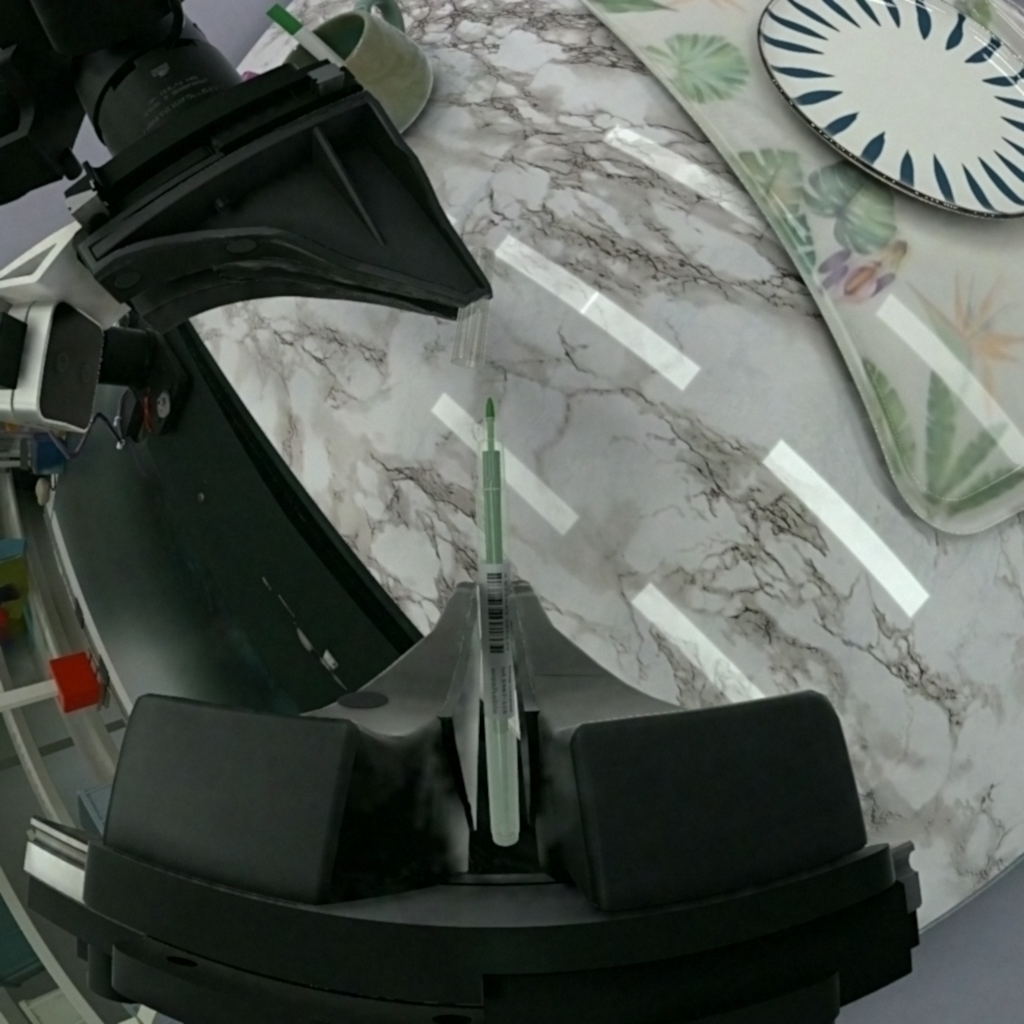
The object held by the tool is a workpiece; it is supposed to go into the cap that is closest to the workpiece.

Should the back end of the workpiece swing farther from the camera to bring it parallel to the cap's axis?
No
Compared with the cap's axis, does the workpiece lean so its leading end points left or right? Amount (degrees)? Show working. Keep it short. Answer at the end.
Leading end at [489, 397]
50 mm back along its center line: [494, 567]
If it were straight, that would be at [471, 567]
The difference has a component of 23.4 px right
At about 3.42 px/mm, that's 23.4 / 3.42 = 6.8 mm
Its back end leans asin(6.8 / 50) = 8° that way, so its leading end points left
Answer: 8 degrees left
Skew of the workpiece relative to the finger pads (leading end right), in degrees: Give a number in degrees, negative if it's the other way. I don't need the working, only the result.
0
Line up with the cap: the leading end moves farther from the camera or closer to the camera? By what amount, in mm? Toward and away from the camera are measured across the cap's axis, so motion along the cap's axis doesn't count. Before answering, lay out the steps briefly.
Leading end at [489, 397], cap at [466, 363]
Gap along the axis ≈ 12.4 mm
Pushed straight in, it lands at [494, 357]
Its miss has a component of 9.4 px closer to the camera
Scale that way ≈ 0.94 px/mm
Offset = 9.4 / 0.94 = 10.0 mm
Answer: 10.0 mm farther
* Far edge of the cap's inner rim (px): [466, 367]
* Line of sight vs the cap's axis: 74 degrees
